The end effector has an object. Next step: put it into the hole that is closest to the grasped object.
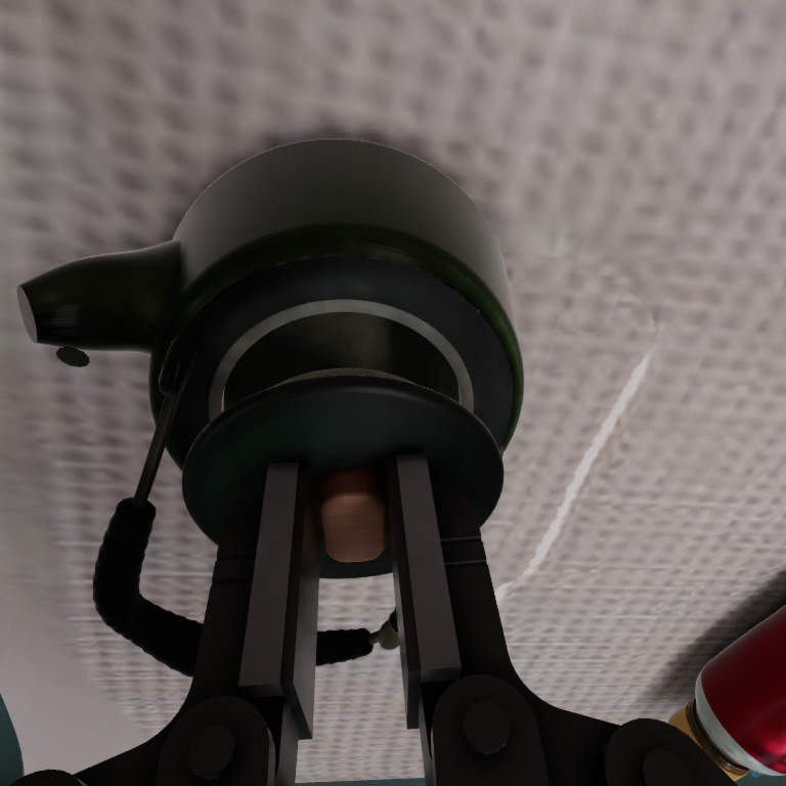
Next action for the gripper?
Tilt the object's tail end 8° towards the camera, pivoting on its leading end. Then guide it straight in.
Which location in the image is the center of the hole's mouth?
(344, 419)
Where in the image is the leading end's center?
(346, 449)
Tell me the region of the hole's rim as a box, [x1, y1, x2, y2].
[220, 312, 461, 503]
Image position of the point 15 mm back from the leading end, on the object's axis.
(347, 509)
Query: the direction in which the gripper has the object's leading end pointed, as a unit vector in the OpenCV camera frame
[-0.08, -0.69, 0.72]
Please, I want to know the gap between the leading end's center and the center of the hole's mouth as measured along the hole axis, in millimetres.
10.5
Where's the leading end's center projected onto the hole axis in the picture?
(345, 450)
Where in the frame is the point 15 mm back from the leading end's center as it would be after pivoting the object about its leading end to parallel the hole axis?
(348, 501)
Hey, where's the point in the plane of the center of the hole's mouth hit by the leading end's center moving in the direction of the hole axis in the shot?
(344, 418)
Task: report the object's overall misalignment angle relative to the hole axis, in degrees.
8
